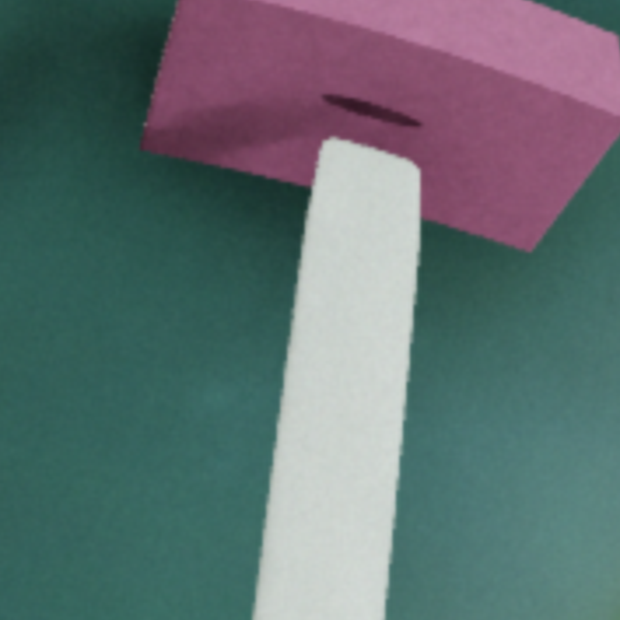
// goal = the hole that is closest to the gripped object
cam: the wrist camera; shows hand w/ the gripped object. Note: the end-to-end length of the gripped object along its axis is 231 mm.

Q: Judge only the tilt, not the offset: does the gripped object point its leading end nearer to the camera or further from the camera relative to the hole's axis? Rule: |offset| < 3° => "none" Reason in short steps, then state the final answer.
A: If it were straight, the gripped object would be seen about 41° from end-on
It's seen about 42° from end-on
Its back end leans 42 - 41 = 1° further from the camera, so its leading end points nearer to the camera
Final answer: none
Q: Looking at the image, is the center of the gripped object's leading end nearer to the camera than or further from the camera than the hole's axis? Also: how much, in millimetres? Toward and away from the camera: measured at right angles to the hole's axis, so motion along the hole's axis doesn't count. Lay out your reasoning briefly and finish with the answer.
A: Leading end at [372, 150], hole at [372, 110]
Gap along the axis ≈ 15.9 mm
Pushed straight in, it lands at [375, 94]
Its miss has a component of 16.2 px nearer to the camera
Scale that way ≈ 4.2 px/mm
Offset = 16.2 / 4.2 = 3.9 mm
Final answer: 3.9 mm nearer
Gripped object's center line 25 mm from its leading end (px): [361, 255]
